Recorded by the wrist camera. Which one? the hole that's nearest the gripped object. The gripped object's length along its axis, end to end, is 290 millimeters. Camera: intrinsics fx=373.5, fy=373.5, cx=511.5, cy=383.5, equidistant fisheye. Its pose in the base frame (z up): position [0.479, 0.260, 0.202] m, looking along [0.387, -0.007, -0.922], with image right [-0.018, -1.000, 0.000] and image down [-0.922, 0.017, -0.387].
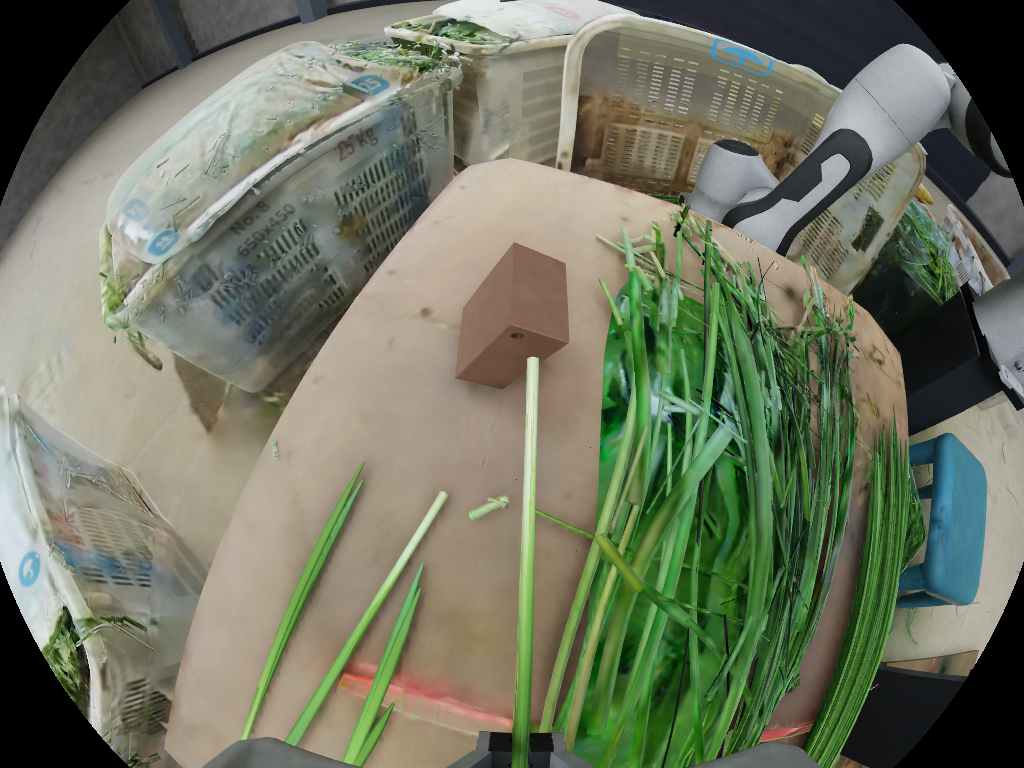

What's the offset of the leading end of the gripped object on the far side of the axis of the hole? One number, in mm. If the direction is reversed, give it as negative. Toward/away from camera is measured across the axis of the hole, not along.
-0.4
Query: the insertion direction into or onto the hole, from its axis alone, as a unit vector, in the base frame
[1.00, -0.06, 0.00]
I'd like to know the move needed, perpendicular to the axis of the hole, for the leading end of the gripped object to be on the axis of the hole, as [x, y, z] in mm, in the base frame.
[0.4, 6.9, -0.6]
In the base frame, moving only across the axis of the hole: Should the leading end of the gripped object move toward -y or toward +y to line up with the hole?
+y
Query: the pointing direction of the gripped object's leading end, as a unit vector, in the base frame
[0.99, -0.05, 0.13]
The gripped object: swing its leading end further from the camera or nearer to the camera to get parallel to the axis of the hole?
further
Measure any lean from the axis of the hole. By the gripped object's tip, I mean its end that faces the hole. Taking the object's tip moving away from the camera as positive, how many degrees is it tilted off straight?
-7°
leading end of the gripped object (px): (533, 356)
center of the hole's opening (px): (517, 335)
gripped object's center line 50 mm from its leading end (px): (530, 478)
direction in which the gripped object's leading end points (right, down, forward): [0.03, -0.96, 0.27]
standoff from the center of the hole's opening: 10.0 mm
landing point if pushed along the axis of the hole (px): (533, 335)
